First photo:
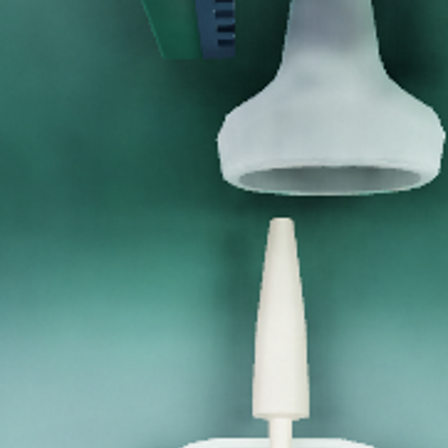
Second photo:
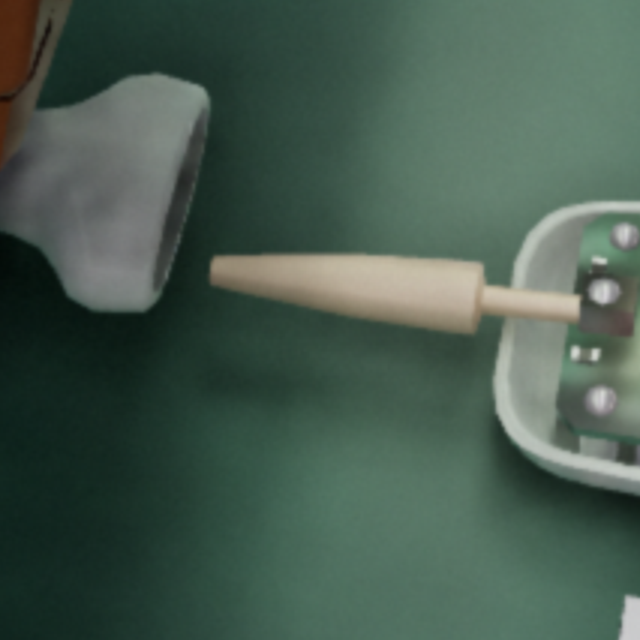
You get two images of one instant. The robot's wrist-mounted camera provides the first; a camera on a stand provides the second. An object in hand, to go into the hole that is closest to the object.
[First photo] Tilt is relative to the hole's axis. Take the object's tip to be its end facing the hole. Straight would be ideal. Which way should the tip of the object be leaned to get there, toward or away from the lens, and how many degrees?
Toward the lens, 4.7°
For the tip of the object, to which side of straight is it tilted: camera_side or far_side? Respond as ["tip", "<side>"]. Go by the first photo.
["tip", "far_side"]
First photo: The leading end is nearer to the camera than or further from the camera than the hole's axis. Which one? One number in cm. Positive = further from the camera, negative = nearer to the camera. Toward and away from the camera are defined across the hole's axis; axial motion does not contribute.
+0.3
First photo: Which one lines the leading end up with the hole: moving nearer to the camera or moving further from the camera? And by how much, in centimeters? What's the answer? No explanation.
0.3 cm nearer
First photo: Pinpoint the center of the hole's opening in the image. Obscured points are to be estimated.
(329, 178)
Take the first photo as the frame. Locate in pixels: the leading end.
(281, 221)
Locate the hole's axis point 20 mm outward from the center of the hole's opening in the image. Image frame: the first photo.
(328, 342)
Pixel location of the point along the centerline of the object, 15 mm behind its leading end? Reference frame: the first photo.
(281, 338)
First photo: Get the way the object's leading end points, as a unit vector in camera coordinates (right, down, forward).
[0.02, -0.99, 0.15]
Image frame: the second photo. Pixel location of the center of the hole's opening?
(179, 197)
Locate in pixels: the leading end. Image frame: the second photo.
(213, 270)
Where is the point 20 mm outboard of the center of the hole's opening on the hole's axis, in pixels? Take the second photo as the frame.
(393, 232)
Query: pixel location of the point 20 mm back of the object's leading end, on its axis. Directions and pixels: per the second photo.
(429, 293)
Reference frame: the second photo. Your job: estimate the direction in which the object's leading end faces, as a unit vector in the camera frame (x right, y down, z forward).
[-0.99, -0.10, 0.03]
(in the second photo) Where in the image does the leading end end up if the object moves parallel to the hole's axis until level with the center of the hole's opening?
(165, 262)
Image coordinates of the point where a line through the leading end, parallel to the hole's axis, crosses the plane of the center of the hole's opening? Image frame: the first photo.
(281, 187)
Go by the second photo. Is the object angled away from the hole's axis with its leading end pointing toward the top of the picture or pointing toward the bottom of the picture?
Down
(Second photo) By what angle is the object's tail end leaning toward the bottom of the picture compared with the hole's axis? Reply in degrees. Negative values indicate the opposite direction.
-3.1
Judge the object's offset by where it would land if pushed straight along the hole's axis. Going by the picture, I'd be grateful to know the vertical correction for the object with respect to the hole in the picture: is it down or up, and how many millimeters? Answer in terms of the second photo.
Up, 6 mm
